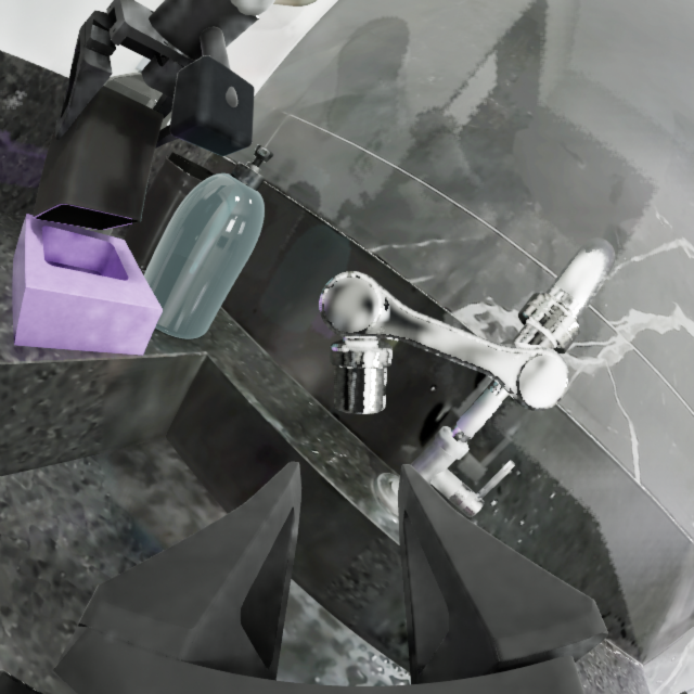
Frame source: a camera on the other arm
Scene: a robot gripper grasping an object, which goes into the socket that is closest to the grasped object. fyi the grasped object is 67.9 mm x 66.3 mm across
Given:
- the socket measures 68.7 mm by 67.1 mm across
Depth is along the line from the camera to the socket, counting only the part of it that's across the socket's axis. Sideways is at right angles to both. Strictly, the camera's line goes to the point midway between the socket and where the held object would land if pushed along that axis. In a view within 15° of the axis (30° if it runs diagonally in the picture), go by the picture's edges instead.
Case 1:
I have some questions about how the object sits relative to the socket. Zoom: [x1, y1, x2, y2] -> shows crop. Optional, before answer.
[0, 20, 280, 300]
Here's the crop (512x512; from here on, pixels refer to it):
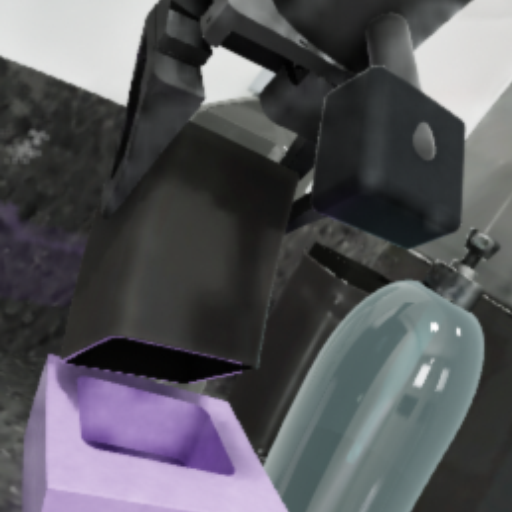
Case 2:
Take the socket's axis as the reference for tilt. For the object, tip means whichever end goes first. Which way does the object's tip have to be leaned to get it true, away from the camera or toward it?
Away
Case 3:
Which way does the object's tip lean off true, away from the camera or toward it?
Toward
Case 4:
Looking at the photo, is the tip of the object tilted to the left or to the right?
To the right.
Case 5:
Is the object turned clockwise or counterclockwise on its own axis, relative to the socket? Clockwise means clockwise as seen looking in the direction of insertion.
counterclockwise
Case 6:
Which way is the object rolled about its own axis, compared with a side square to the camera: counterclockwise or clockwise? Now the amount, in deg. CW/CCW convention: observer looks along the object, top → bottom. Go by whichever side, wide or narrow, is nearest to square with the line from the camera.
counterclockwise, 25 degrees
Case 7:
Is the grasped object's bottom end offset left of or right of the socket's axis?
left
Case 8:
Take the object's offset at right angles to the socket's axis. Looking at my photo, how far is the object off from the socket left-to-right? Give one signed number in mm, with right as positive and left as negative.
-8.6 mm
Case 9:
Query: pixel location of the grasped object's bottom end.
(154, 363)
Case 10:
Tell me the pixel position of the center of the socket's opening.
(152, 423)
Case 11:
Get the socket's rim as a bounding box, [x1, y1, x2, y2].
[76, 373, 239, 478]
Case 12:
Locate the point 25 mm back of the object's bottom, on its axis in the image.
(166, 302)
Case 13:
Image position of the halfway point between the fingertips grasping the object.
(176, 228)
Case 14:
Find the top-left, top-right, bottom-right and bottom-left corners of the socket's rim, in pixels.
(76, 373), (206, 407), (239, 478), (82, 446)
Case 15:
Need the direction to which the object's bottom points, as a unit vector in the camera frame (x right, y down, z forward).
[-0.09, 0.99, 0.10]
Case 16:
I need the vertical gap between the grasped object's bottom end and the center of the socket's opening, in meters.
0.0252 m
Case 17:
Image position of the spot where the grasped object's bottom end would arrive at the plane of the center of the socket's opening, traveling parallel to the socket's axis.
(132, 419)
